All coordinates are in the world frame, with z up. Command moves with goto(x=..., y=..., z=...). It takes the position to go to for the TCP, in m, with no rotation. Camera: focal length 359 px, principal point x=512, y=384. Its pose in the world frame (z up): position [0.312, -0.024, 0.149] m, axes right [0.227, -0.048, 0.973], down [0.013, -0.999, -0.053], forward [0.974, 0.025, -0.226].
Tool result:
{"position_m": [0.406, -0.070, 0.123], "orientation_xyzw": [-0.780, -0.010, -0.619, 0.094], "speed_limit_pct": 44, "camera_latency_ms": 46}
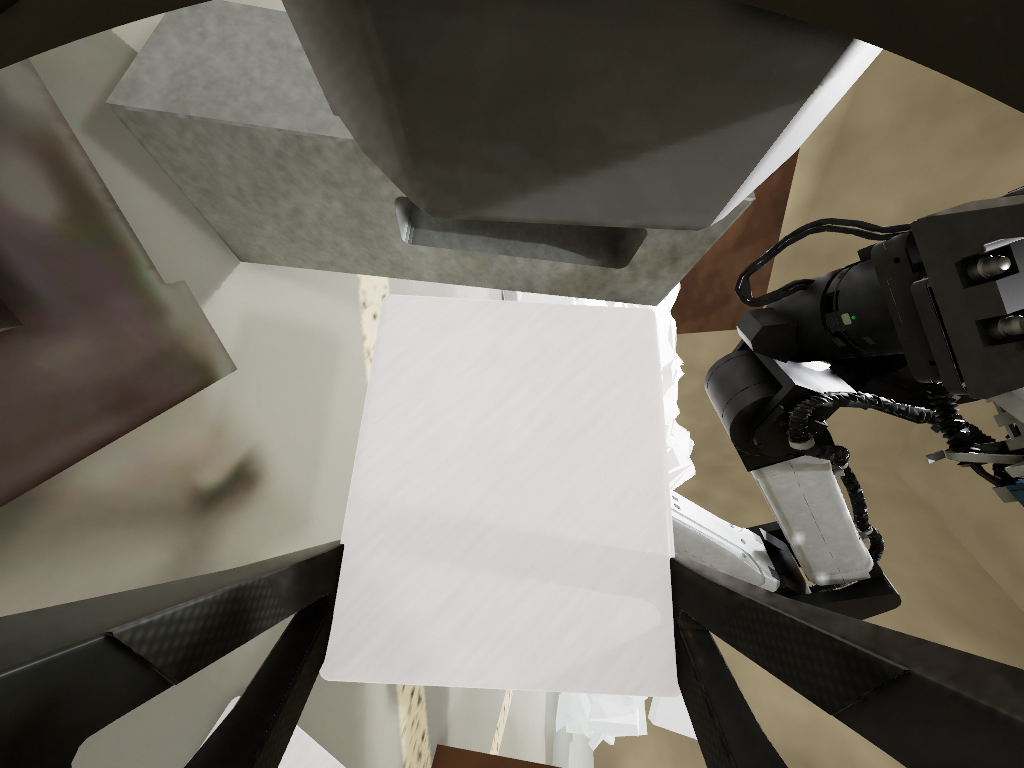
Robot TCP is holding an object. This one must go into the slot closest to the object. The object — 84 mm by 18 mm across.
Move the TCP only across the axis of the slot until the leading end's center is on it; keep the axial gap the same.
goto(x=0.408, y=-0.071, z=0.123)
